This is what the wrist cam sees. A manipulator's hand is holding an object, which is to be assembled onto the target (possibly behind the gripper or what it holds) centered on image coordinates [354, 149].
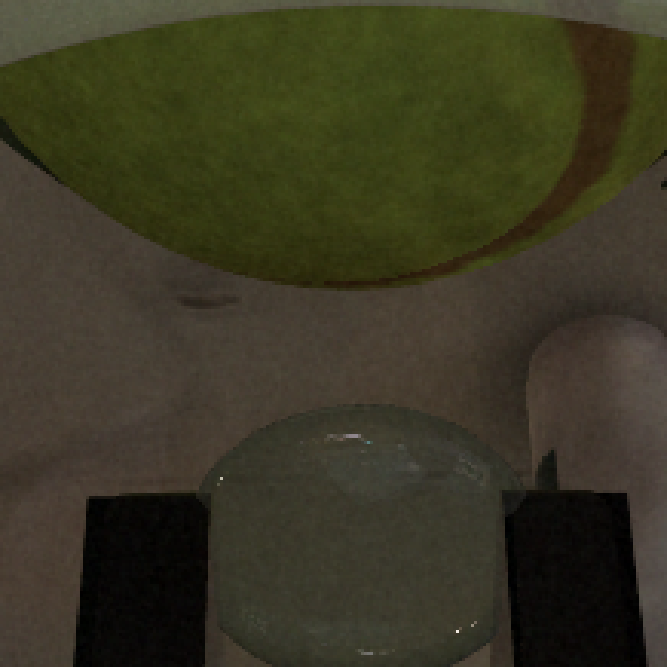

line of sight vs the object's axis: 44°
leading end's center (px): x=360, y=512
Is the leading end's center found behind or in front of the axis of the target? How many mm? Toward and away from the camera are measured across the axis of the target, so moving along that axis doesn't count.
behind, 1.5 mm
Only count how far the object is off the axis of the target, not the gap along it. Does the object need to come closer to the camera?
Yes.
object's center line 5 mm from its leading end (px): x=361, y=572
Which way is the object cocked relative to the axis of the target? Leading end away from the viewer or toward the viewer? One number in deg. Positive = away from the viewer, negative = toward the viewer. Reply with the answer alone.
6
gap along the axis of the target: 30.4 mm
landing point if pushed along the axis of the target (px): x=350, y=166
